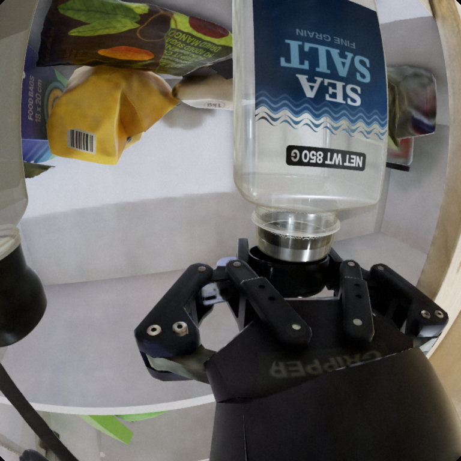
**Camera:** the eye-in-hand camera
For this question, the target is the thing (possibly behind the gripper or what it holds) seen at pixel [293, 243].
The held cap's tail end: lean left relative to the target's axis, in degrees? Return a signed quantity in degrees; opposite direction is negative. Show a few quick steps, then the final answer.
Leading end at [288, 252]
20 mm back along its center line: [285, 280]
If it were straight, that would be at [285, 277]
The difference has a component of 1.0 px right
At about 1.43 px/mm, that's 1.0 / 1.43 = 0.7 mm
Its tail end leans asin(0.7 / 20) = 2° that way, so its leading end points left
Final answer: -2
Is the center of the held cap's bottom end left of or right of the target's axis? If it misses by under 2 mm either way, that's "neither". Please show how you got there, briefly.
Leading end at [288, 252], target at [293, 243]
Gap along the axis ≈ 6.7 mm
Pushed straight on, it lands at [289, 243]
Its miss has a component of 3.8 px left
Scale that way ≈ 1.53 px/mm
Offset = 3.8 / 1.53 = 2.5 mm
Final answer: Left
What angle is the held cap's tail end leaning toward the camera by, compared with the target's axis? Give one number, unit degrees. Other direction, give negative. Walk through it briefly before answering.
Leading end at [288, 252]
20 mm back along its center line: [285, 280]
If it were straight, that would be at [285, 277]
The difference has a component of 3.0 px toward the camera
At about 0.8 px/mm, that's 3.0 / 0.8 = 3.8 mm
Its tail end leans asin(3.8 / 20) = 11° that way, so its leading end points away from the camera
Final answer: 11
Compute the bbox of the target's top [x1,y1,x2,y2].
[255, 229, 329, 262]
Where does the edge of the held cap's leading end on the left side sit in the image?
[248, 248]
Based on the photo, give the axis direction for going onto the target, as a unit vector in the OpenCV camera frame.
[-0.01, -0.93, -0.37]
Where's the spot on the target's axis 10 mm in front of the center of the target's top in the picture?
[291, 257]
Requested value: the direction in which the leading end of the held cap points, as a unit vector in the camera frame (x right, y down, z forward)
[0.02, -0.98, -0.19]
